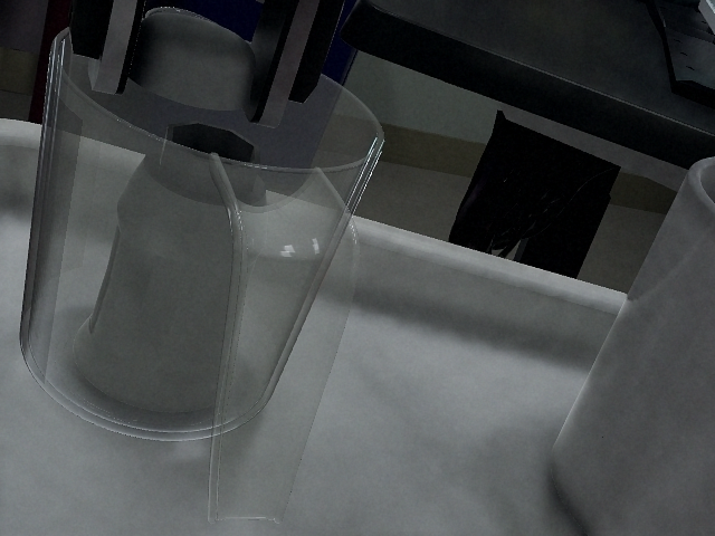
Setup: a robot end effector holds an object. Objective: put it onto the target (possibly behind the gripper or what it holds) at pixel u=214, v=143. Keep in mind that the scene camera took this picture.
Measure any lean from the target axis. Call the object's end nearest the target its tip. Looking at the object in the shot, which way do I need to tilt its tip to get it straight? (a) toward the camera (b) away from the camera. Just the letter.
b
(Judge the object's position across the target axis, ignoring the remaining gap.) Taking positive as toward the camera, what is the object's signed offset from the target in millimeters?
+2 mm
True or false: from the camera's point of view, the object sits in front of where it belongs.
True
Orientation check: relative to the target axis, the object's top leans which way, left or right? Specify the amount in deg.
right, 1 degree
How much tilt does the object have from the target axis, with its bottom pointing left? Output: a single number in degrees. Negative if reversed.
1
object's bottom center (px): (186, 81)
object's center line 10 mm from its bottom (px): (197, 42)
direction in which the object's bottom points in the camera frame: [-0.32, 0.85, 0.43]
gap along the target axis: 14 mm
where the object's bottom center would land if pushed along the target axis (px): (173, 135)
